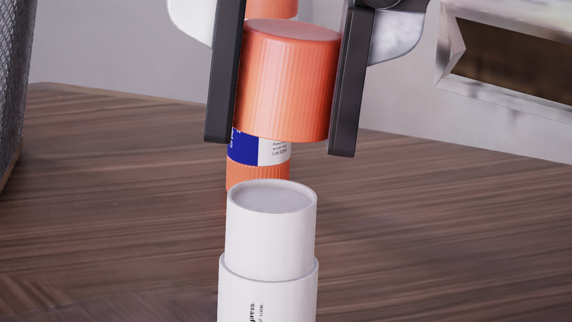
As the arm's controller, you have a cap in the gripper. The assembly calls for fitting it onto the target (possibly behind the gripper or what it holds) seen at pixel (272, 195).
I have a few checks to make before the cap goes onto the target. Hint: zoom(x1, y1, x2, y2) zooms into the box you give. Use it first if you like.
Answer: zoom(90, 0, 390, 300)
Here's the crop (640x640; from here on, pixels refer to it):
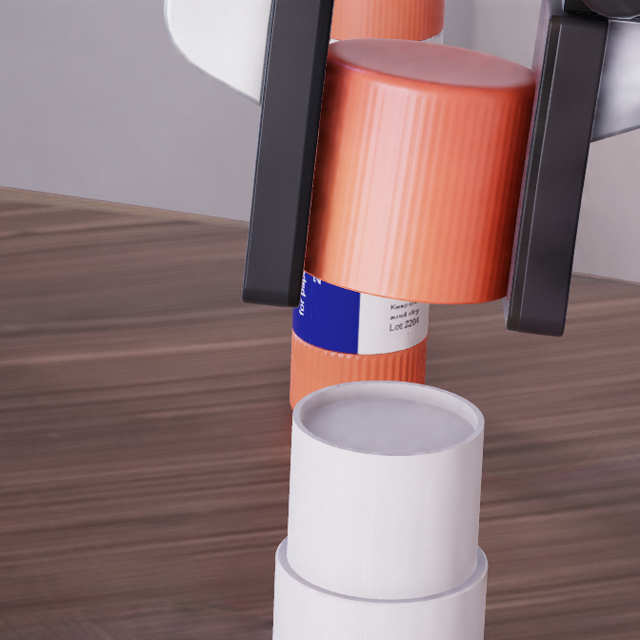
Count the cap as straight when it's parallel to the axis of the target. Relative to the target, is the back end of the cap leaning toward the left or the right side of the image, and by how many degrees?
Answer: Toward the right side, 5 degrees
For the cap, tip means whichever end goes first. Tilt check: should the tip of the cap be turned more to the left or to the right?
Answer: right
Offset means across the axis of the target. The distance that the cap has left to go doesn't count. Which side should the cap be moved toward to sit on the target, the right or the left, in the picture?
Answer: left
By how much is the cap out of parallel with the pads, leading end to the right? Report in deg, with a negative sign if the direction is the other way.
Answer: -1
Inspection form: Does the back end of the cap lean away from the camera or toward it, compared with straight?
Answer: The back end leans 6° away from the camera.
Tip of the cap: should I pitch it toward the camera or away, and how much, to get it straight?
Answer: Away, 6°
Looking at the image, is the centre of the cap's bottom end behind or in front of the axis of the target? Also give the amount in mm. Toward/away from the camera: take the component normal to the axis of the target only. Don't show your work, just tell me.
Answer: In front, 9.5 mm
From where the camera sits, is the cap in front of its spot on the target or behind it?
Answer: in front
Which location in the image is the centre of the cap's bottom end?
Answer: (403, 271)
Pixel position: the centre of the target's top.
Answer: (388, 417)
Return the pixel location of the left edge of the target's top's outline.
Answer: (291, 412)
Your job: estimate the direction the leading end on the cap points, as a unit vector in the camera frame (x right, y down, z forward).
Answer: [-0.14, 0.95, 0.27]
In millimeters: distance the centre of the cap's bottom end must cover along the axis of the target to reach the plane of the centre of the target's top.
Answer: 22.8 mm
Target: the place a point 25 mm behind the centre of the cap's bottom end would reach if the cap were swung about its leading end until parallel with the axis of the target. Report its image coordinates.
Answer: (412, 69)
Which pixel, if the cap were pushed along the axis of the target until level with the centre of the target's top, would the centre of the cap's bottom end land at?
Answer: (394, 448)
